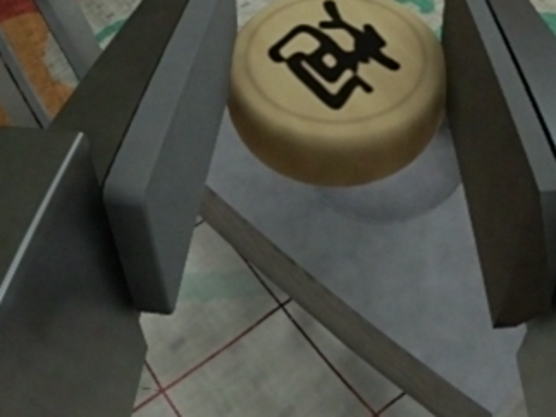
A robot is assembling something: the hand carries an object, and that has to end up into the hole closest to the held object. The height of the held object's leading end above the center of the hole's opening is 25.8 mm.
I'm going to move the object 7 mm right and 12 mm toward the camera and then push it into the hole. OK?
Not yet. That move goes the wrong way. Swing the object's top 8.3 degrees left, pivoting on its bottom. Shift the object 7 mm right and 12 mm away from the camera. Then guide it straight in.
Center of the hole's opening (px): [387, 150]
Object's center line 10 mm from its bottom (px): [336, 57]
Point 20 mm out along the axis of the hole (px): [377, 72]
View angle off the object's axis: 40.4 degrees
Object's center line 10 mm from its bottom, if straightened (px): [325, 57]
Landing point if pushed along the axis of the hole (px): [356, 210]
